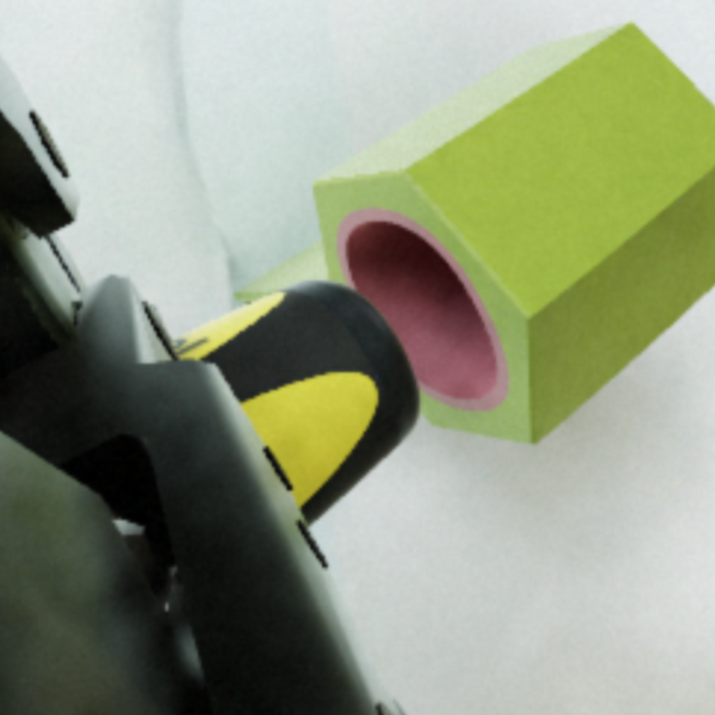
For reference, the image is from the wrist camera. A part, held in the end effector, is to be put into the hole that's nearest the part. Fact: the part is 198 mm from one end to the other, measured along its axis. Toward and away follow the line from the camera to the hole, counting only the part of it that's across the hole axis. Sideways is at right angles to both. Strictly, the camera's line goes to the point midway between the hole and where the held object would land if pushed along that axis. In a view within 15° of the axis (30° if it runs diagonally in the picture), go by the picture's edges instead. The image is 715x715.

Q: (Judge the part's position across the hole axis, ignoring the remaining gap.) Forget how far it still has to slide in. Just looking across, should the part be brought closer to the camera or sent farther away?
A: farther away
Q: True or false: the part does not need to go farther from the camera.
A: False
